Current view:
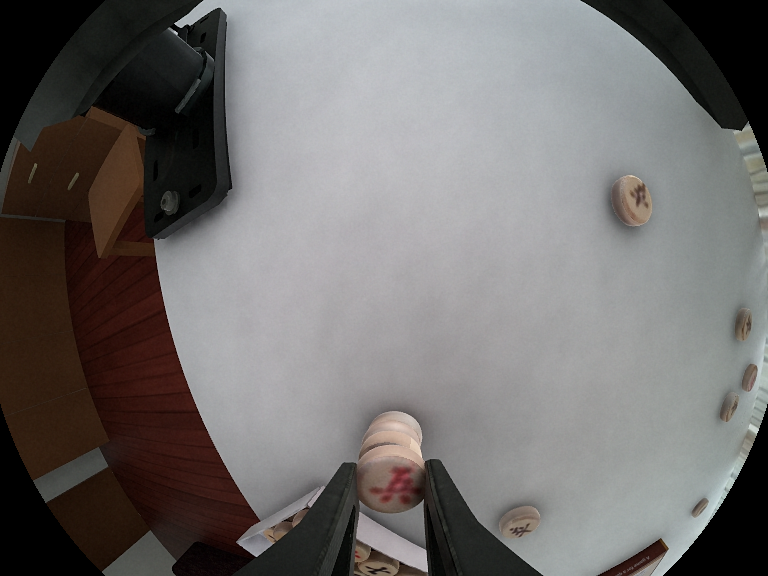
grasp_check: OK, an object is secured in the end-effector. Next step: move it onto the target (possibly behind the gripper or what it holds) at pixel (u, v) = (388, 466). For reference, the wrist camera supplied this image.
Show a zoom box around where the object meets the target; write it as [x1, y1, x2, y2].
[320, 350, 480, 510]
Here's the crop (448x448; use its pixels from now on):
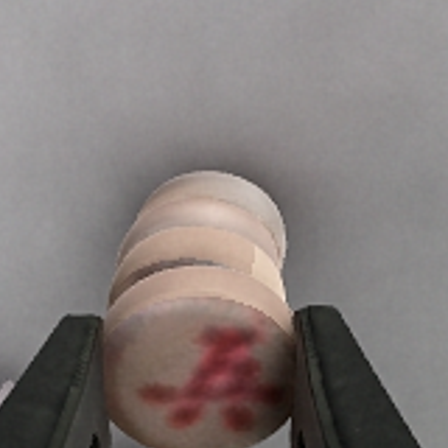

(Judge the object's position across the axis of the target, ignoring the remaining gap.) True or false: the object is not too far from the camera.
True

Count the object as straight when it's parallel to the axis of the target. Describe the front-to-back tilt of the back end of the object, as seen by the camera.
Leaning toward the camera

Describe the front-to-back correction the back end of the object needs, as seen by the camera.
Leaning away from the camera

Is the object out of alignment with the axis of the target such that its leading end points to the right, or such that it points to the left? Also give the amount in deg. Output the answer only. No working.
Left, 4 deg

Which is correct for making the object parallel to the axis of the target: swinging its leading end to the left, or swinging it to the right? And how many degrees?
Right, 4 deg

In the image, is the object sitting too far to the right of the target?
Yes

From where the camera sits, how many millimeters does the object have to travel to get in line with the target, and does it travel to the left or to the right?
1.5 mm, to the left

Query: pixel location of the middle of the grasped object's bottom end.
[200, 346]

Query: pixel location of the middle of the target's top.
[192, 327]

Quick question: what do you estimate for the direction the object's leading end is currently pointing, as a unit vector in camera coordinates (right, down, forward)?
[0.04, 0.14, 0.99]

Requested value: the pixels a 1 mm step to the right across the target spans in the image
6.9

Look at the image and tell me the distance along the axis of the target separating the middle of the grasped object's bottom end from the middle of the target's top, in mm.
10.6 mm

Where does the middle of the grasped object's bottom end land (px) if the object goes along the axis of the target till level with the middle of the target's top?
[208, 299]

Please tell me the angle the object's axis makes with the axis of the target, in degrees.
13 deg
